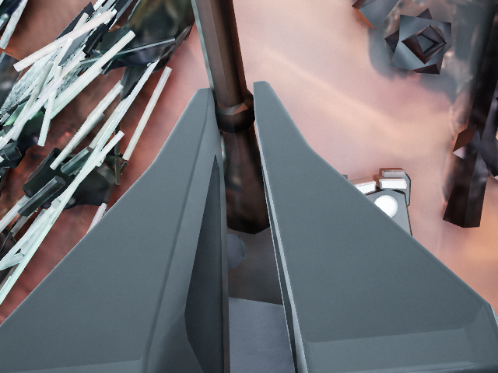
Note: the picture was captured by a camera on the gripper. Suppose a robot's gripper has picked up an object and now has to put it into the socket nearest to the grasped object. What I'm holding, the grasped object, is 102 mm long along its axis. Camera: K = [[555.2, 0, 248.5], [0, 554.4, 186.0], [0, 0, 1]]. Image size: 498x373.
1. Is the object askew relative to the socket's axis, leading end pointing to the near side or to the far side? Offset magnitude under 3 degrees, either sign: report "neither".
Far side
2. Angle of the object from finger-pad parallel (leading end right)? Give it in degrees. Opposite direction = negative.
+1
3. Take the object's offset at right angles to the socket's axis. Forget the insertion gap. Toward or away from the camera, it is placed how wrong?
Too far away from the camera
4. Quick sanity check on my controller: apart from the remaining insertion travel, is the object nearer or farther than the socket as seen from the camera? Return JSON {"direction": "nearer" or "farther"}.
{"direction": "farther"}
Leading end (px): (253, 217)
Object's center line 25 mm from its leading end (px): (240, 150)
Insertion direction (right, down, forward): [0.16, 0.85, 0.50]
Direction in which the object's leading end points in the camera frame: [0.13, 0.68, 0.72]
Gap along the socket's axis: 7.2 mm
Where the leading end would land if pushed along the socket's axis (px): (257, 238)
